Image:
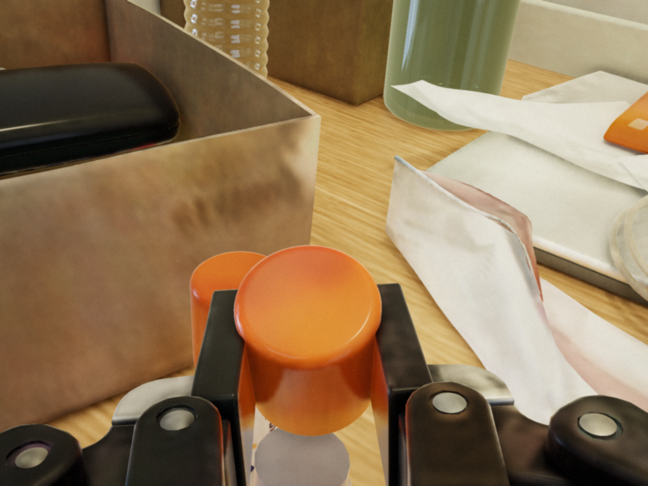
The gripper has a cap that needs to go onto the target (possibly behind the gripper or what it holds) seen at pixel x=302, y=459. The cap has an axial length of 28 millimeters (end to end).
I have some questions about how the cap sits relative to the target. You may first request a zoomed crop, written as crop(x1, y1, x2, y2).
crop(110, 116, 480, 486)
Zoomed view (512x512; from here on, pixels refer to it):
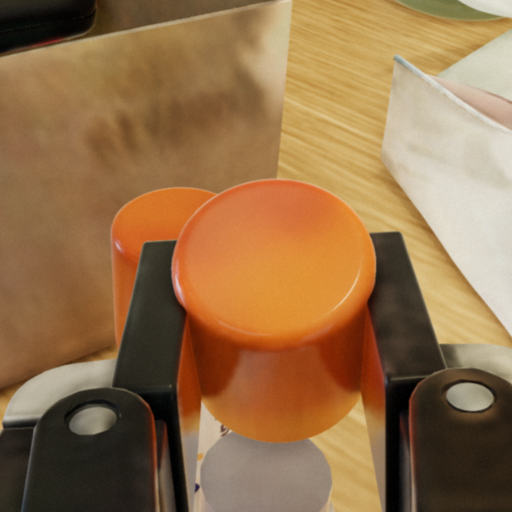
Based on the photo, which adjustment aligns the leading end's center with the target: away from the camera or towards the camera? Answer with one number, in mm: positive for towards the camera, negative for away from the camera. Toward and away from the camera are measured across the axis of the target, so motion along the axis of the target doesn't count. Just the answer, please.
2.2
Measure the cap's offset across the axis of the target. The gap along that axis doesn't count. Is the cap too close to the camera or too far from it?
Too far
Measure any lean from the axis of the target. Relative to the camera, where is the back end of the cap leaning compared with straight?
Toward the camera
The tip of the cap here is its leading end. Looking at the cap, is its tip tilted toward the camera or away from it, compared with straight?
away
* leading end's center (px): (280, 359)
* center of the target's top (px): (266, 475)
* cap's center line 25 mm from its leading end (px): (275, 265)
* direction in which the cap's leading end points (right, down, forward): [0.01, 0.63, 0.78]
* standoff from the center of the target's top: 23.5 mm
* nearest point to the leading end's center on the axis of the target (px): (274, 369)
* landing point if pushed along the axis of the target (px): (272, 464)
